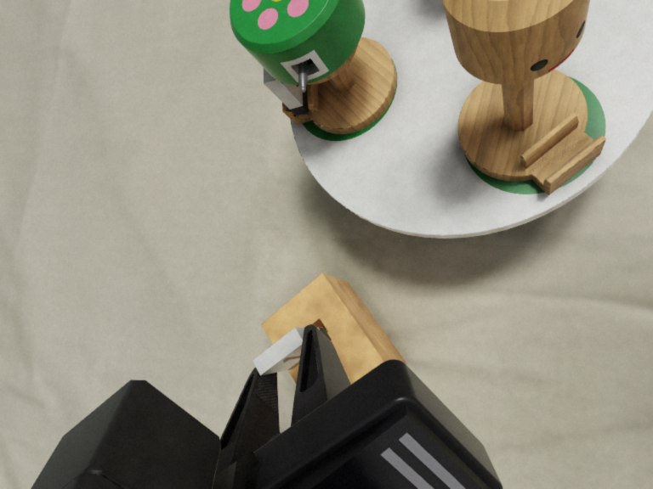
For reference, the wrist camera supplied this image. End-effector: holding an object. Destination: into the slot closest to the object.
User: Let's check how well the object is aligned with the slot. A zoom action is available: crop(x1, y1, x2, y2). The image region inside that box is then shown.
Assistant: crop(250, 270, 410, 430)
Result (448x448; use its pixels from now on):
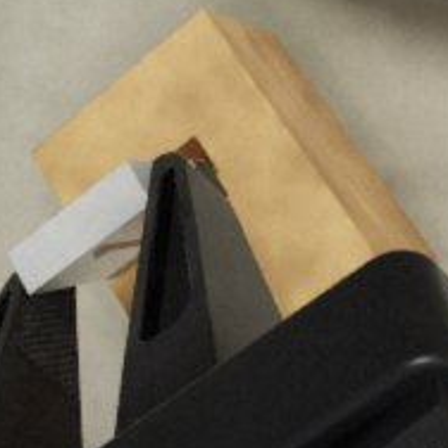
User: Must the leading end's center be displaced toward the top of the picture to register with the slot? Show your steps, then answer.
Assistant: Leading end at (167, 217), slot at (157, 193)
Gap along the axis ≈ 27.7 mm
Pushed straight in, it lands at (226, 216)
Its miss has a component of 23.1 px toward the bottom of the picture
Scale that way ≈ 4.97 px/mm
Offset = 23.1 / 4.97 = 4.6 mm
Answer: yes
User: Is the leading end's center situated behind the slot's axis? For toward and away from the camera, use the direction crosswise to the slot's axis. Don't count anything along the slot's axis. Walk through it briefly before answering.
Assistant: Leading end at (167, 217), slot at (157, 193)
Gap along the axis ≈ 27.7 mm
Pushed straight in, it lands at (226, 216)
Its miss has a component of 68.3 px toward the viewer
Scale that way ≈ 4.45 px/mm
Offset = 68.3 / 4.45 = 15.3 mm
Answer: no
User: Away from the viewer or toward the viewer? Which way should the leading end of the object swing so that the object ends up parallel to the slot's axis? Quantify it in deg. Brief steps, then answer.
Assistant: If it were straight, the object would be seen about 25° from end-on
It's seen about 24° from end-on
Its back end leans 25 - 24 = 1° toward the viewer, so its leading end points away from the viewer
Answer: 1° toward
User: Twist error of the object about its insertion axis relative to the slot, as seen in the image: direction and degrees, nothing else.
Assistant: clockwise 2°
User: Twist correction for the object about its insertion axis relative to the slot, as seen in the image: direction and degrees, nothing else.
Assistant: counterclockwise 2°
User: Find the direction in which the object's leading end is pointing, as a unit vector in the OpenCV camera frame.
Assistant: [0.37, 0.16, 0.91]
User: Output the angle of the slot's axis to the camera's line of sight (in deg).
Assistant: 26
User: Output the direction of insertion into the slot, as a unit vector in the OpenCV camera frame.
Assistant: [0.39, 0.20, 0.90]
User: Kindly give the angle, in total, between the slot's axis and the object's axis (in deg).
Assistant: 3
